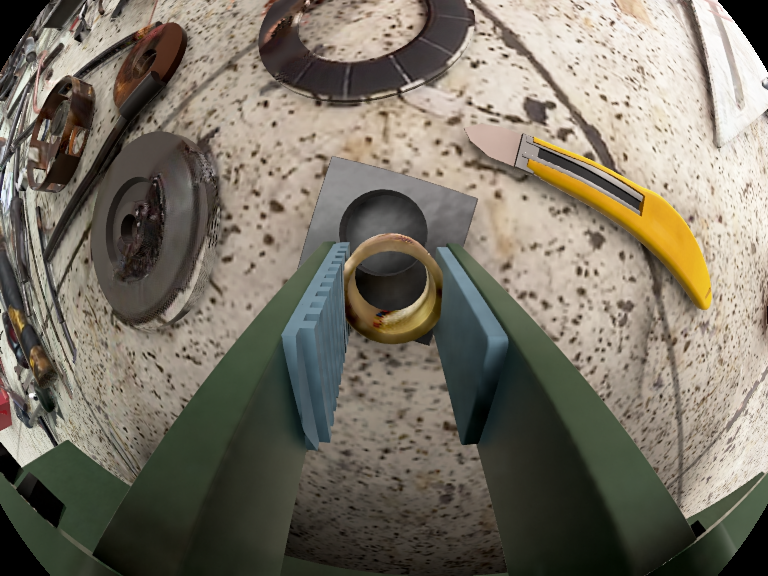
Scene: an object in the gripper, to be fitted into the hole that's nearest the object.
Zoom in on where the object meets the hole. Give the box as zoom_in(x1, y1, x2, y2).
zoom_in(270, 180, 530, 440)
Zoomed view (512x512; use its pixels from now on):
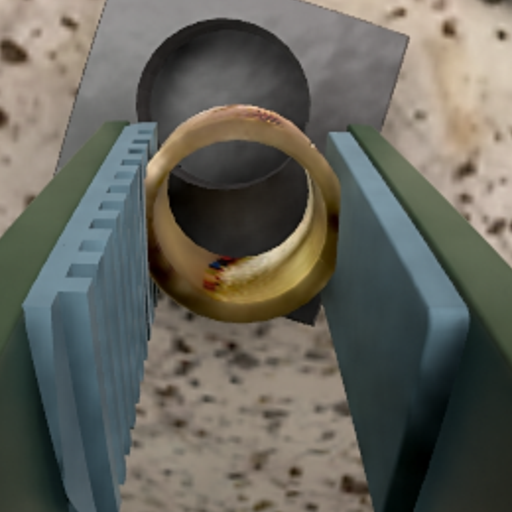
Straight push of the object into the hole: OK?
Not yet. Tilt the object's rear end 5° left and 8° up in the image, pivoting on its leading end. Shift the object 3.0 mm left and 13.3 mm up in the image. Then guide it straight in.
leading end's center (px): (238, 192)
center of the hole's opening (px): (221, 103)
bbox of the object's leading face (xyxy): [150, 105, 325, 273]
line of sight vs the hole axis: 6°
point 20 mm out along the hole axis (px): (206, 95)
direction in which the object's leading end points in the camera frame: [0.01, -0.26, 0.97]
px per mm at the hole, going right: 6.4
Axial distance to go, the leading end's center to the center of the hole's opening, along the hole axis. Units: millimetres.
Hard to tell when looking along the axis: probably 1 to 12 mm. A look from the side would help.
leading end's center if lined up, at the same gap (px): (217, 101)
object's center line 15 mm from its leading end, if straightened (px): (229, 203)
